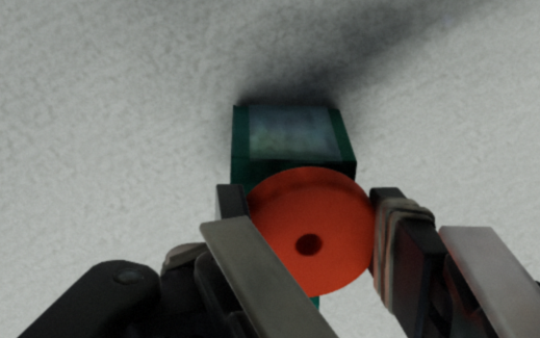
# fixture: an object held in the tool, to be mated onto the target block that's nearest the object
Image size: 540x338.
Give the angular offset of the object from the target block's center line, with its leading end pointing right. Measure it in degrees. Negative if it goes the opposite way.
-6
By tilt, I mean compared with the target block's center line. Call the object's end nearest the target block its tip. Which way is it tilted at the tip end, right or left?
left
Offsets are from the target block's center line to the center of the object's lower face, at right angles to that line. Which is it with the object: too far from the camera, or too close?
Too close to the camera, 2.2 mm.
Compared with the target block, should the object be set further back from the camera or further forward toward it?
Further back
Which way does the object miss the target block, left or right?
right
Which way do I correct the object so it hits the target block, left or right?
left
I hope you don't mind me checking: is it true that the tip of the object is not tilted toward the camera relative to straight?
No
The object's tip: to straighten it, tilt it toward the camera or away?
Away, by 4°.
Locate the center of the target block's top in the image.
(291, 199)
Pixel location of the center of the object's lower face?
(302, 223)
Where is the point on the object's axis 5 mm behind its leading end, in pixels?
(305, 234)
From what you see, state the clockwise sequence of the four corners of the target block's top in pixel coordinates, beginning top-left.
(231, 157), (357, 161), (348, 241), (229, 235)
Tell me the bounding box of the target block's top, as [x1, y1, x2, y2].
[229, 157, 357, 241]
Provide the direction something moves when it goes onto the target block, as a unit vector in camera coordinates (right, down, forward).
[0.11, -0.41, 0.91]
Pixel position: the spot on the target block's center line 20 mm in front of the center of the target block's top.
(296, 239)
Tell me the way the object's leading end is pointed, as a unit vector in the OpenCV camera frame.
[-0.01, -0.46, 0.89]
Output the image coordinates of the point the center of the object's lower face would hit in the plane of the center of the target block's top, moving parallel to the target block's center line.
(297, 192)
